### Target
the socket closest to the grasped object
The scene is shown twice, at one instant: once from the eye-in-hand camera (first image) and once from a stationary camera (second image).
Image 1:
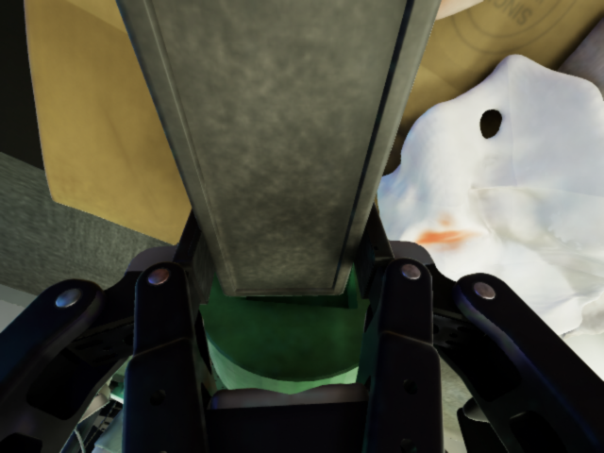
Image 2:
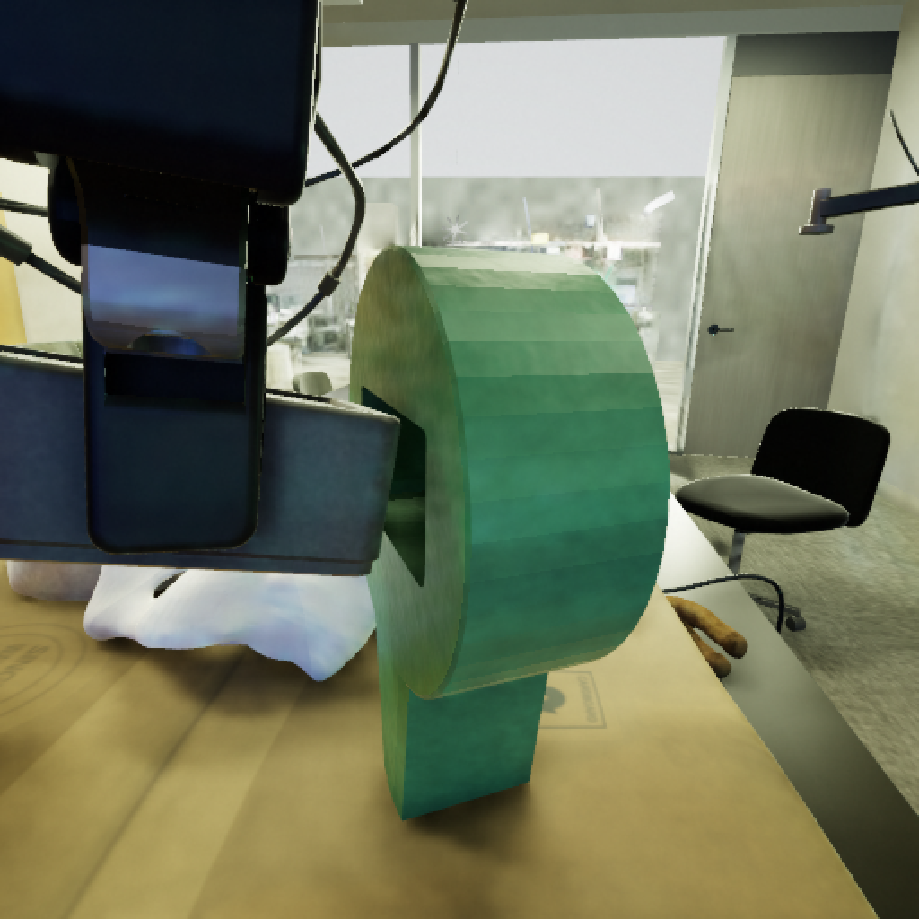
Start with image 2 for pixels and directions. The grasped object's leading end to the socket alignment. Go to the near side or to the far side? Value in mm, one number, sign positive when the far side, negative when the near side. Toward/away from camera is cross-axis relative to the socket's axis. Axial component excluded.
7.1

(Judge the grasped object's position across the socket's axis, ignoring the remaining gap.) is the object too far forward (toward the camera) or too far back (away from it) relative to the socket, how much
too far forward, 7.1 mm

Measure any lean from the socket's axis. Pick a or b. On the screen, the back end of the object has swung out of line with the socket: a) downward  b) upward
b

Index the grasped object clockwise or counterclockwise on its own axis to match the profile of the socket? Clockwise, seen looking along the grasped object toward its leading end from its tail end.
clockwise

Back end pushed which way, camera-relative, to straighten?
Away from the camera.

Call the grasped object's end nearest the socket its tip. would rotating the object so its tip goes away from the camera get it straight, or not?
no
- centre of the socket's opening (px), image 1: (298, 277)
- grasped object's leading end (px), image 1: (284, 270)
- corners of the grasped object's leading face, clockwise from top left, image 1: (233, 246), (334, 246), (341, 296), (225, 298)
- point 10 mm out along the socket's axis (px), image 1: (298, 263)
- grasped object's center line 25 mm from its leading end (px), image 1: (283, 237)
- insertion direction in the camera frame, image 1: [-0.04, 0.79, 0.61]
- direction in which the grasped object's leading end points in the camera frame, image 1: [-0.04, 0.65, 0.75]
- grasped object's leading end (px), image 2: (362, 473)
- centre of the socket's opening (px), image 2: (387, 472)
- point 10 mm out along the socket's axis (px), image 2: (343, 476)
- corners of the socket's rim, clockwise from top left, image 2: (361, 384), (426, 431), (424, 595), (363, 499)
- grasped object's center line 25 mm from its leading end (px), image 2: (236, 458)
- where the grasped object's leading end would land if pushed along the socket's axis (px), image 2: (395, 470)
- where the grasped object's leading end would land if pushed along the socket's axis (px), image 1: (284, 280)
